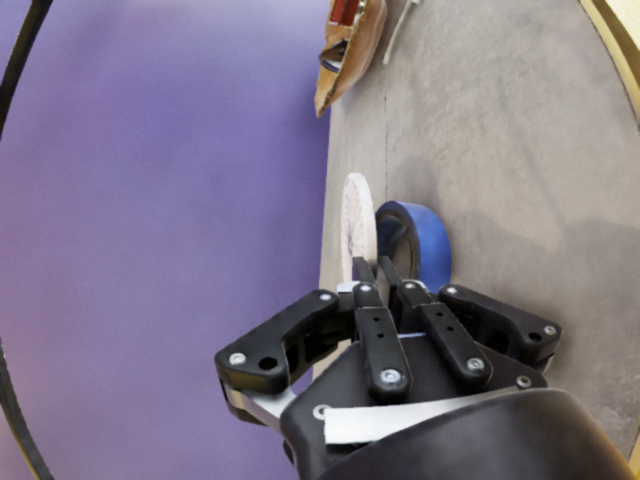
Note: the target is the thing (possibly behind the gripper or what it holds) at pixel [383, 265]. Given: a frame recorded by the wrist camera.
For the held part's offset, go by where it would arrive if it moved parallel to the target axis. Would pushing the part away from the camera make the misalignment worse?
Yes
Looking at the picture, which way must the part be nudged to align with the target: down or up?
Down
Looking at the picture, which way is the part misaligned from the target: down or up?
Up
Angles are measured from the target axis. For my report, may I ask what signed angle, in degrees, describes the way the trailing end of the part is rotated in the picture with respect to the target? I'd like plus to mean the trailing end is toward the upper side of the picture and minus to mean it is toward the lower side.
-8°
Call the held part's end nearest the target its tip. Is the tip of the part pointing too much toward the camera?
Yes
